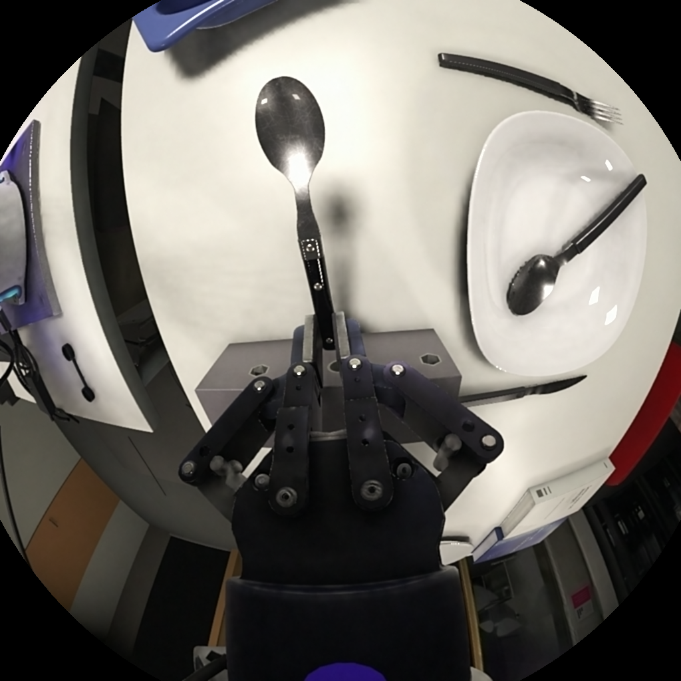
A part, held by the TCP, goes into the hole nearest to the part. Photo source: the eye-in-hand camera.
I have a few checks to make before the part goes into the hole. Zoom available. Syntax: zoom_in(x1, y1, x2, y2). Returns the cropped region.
zoom_in(280, 260, 400, 380)
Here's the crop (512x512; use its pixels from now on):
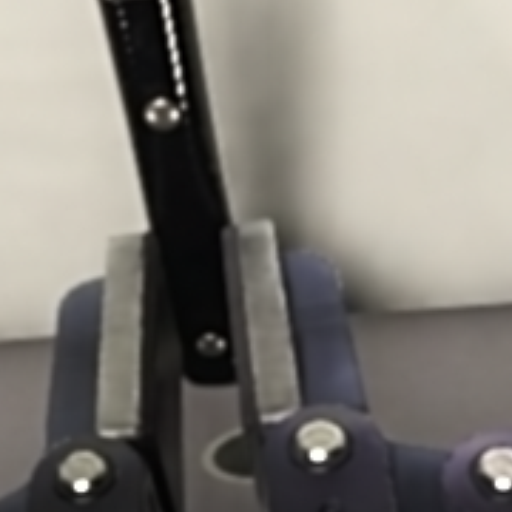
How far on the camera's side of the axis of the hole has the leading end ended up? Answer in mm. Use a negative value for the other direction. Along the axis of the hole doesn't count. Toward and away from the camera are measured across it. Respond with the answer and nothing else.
-3.6
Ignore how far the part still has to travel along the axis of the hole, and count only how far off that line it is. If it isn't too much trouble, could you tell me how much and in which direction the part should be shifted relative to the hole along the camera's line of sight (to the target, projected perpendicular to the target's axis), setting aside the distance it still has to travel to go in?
3.6 mm toward the camera
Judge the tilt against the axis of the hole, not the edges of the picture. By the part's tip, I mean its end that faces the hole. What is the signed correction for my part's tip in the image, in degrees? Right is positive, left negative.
-2°
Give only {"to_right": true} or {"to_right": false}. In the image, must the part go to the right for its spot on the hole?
{"to_right": true}
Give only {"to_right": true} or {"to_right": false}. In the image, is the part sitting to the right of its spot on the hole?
{"to_right": false}
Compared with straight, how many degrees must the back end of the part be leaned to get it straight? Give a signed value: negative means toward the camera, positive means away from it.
+19°
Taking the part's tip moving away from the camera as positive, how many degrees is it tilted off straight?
19°
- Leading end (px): (223, 380)
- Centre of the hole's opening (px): (268, 452)
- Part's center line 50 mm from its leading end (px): (167, 109)
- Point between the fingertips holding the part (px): (203, 282)
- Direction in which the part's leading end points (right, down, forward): [0.11, 0.68, 0.72]
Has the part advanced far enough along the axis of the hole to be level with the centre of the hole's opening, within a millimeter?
No
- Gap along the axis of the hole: 11.6 mm
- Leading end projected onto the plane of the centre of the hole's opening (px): (231, 444)
